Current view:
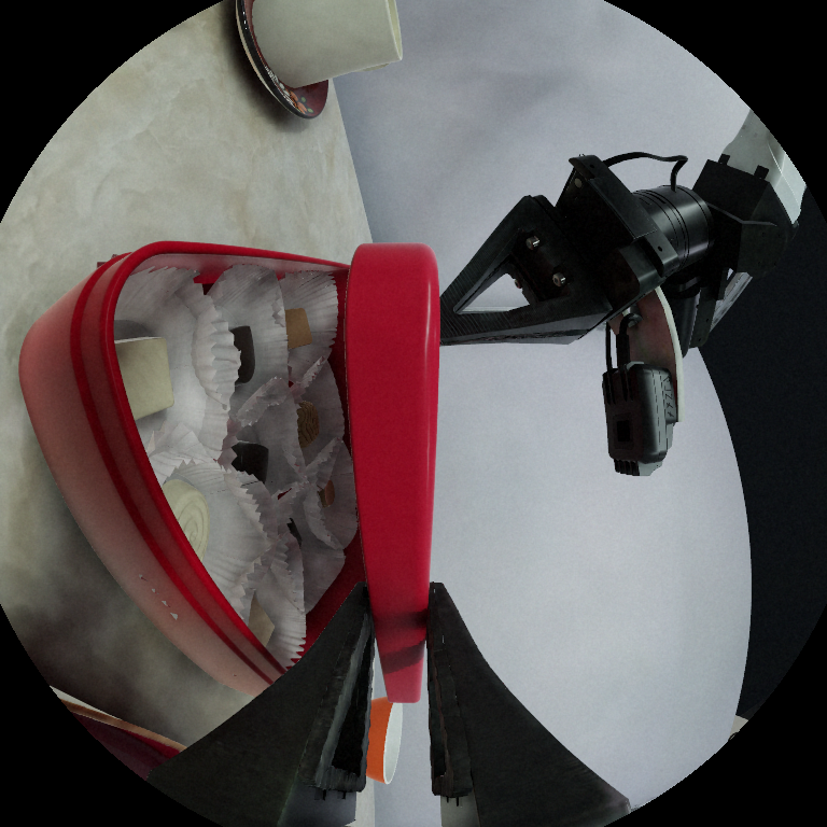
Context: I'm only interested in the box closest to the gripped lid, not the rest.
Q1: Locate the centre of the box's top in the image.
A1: (345, 466)
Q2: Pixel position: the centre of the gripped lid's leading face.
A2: (391, 465)
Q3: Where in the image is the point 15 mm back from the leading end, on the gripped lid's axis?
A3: (420, 465)
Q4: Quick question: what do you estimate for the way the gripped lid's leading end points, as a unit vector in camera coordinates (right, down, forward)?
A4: [-1.00, -0.01, 0.00]
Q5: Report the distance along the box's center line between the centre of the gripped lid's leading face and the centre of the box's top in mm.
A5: 17 mm
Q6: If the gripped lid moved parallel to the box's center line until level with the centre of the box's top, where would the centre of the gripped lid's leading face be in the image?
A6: (359, 465)
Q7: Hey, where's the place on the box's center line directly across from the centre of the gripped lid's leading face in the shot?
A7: (382, 467)
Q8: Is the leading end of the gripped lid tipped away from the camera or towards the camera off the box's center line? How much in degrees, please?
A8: towards, 6.6°
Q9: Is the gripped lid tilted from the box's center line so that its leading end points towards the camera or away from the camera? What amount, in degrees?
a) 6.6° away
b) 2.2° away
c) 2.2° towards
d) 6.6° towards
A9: d
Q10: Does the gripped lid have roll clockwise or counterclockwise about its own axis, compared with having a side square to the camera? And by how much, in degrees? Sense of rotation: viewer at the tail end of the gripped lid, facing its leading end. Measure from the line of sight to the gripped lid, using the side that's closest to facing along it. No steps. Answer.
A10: counterclockwise, 29.9°
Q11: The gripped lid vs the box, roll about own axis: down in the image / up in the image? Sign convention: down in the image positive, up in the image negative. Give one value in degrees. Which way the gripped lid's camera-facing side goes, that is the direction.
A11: -2.2
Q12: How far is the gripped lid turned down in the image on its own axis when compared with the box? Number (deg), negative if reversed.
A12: -2.2
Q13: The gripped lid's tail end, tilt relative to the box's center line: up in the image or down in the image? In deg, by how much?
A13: down, 0.5°
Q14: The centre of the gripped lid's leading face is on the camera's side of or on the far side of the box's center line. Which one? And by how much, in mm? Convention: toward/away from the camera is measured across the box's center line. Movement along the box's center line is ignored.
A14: far side, 22 mm
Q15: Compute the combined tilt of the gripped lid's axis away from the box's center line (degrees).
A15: 6.6°
